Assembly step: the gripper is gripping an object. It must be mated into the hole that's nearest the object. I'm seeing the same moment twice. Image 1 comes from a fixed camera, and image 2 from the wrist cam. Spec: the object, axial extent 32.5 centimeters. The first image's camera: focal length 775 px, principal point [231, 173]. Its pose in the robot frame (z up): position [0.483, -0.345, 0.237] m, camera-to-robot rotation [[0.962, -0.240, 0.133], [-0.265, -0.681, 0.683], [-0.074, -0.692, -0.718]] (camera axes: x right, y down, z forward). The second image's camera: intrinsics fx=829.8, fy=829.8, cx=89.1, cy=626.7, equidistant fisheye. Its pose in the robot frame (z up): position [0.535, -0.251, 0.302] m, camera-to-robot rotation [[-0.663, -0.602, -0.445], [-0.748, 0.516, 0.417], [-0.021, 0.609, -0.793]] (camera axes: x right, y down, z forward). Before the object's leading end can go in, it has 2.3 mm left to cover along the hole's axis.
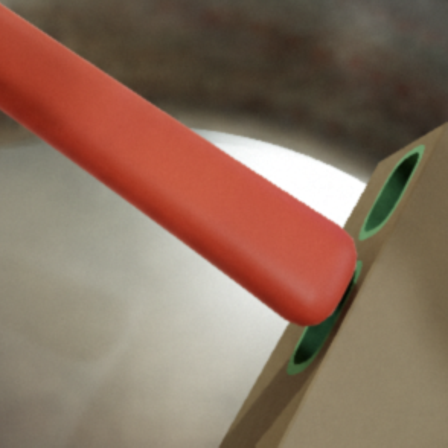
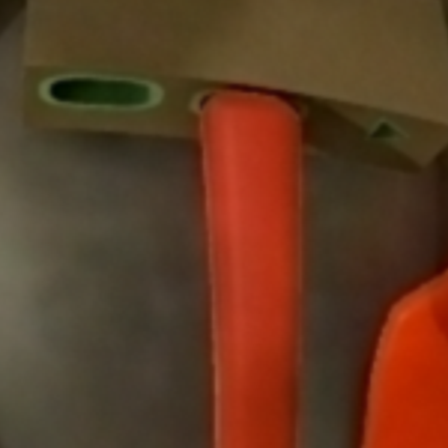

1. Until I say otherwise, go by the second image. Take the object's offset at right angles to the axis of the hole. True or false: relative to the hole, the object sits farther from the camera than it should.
False

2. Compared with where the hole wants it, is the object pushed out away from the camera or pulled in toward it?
Pulled in

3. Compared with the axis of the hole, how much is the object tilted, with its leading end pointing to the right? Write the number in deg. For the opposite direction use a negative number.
1

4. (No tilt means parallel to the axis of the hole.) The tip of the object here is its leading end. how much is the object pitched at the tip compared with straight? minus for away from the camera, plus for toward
+7°

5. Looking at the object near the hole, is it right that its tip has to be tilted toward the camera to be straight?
No
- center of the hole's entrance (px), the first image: [325, 315]
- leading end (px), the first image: [341, 291]
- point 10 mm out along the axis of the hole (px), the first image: [283, 282]
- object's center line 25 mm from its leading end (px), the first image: [224, 210]
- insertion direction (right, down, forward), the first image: [0.77, 0.62, 0.13]
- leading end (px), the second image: [249, 97]
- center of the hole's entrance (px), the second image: [249, 108]
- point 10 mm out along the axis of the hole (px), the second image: [252, 146]
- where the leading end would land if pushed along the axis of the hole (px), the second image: [248, 89]
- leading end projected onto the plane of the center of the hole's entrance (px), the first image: [351, 298]

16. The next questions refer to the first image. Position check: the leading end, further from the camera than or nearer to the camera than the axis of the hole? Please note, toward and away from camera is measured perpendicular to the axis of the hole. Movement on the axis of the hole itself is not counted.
nearer

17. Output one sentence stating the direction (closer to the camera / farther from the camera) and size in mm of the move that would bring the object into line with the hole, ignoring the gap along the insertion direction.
Move it 5.4 mm farther from the camera.
